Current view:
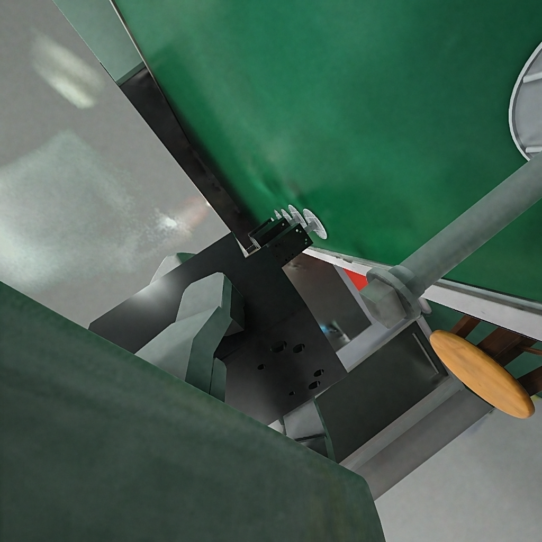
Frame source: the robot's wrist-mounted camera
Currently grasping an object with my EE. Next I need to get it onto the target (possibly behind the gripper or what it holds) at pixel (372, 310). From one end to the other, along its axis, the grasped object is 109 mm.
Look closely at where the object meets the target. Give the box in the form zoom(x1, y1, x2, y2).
zoom(180, 180, 440, 440)
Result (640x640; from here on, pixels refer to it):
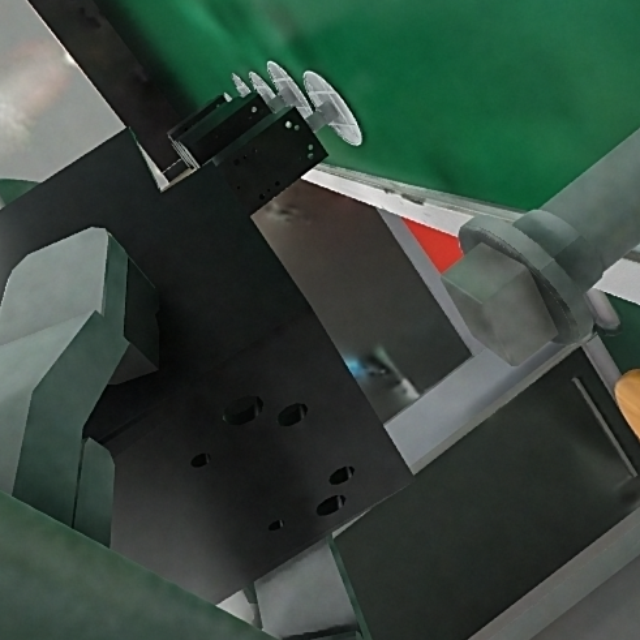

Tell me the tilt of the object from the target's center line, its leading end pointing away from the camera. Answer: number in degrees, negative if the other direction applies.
0

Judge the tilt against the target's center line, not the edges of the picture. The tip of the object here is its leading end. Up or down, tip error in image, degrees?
Down 5°

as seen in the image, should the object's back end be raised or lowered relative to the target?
it should be lowered.

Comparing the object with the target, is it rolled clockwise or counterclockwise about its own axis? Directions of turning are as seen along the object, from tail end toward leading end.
clockwise
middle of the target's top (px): (475, 322)
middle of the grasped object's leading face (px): (317, 326)
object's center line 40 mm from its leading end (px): (143, 436)
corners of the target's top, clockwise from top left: (435, 273), (481, 305), (516, 372), (470, 335)
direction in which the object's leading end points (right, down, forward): [0.84, -0.54, -0.02]
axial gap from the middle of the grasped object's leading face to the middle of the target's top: 23.4 mm
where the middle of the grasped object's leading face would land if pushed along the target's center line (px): (414, 251)
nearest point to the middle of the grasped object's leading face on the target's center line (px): (375, 399)
